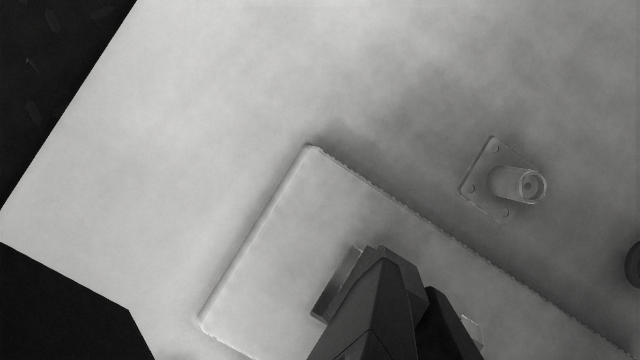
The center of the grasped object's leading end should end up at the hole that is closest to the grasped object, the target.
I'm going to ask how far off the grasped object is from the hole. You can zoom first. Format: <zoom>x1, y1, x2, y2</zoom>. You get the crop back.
<zoom>310, 200, 450, 340</zoom>
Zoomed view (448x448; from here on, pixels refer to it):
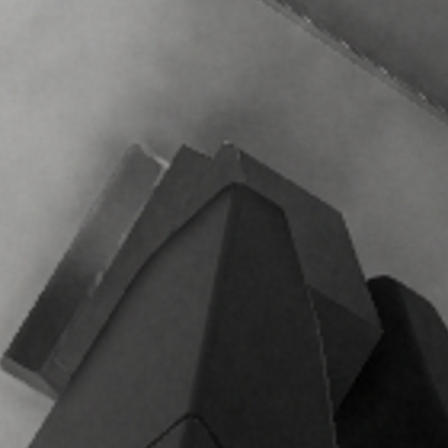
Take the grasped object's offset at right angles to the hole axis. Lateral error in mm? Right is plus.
2.8 mm
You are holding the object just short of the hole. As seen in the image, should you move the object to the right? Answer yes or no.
No
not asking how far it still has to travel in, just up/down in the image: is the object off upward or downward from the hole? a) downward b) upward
b
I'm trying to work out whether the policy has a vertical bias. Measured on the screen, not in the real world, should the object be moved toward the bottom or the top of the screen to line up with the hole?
Bottom
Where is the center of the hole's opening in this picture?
(106, 277)
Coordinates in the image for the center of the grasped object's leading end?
(153, 273)
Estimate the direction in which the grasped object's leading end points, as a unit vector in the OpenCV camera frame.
[-0.30, -0.10, 0.95]
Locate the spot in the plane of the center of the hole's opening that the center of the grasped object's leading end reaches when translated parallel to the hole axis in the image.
(141, 264)
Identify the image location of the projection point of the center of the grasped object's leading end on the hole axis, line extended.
(118, 285)
